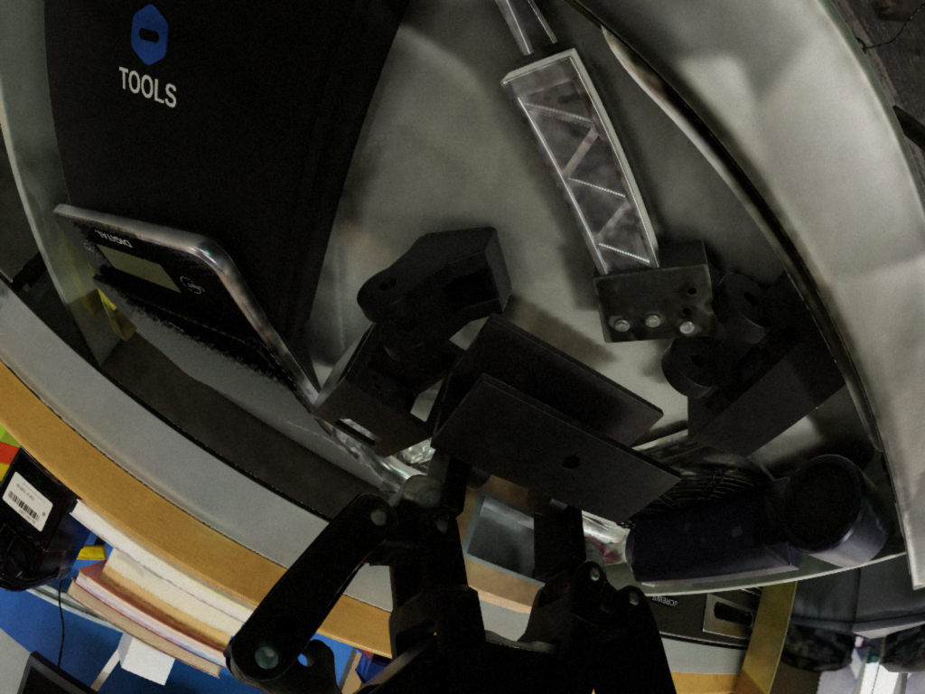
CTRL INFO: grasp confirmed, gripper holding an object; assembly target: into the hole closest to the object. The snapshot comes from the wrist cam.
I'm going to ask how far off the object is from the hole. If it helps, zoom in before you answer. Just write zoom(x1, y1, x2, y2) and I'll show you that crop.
zoom(330, 320, 630, 620)
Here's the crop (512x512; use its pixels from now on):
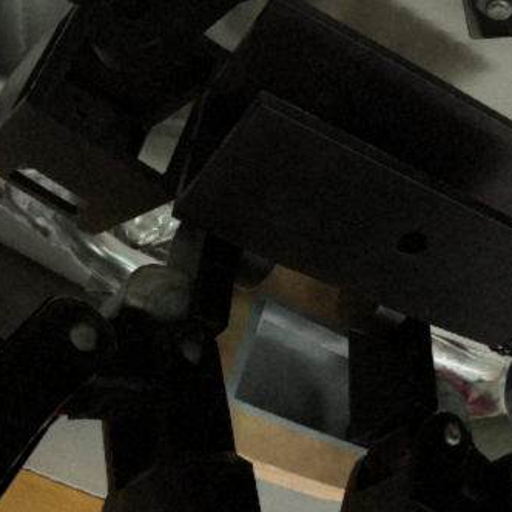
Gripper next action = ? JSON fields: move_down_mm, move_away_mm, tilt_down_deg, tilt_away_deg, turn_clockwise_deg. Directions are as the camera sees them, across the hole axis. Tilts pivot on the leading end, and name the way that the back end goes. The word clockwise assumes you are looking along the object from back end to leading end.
{"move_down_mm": 23.1, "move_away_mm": 12.3, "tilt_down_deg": 18, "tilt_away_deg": -3, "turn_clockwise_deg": 1}
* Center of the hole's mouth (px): (322, 379)
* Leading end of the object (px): (288, 287)
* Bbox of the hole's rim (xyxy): [233, 298, 396, 452]
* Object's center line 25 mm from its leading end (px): (353, 231)
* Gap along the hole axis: 9.0 mm
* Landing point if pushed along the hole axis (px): (266, 293)
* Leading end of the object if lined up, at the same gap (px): (345, 377)
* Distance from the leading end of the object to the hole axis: 26.2 mm
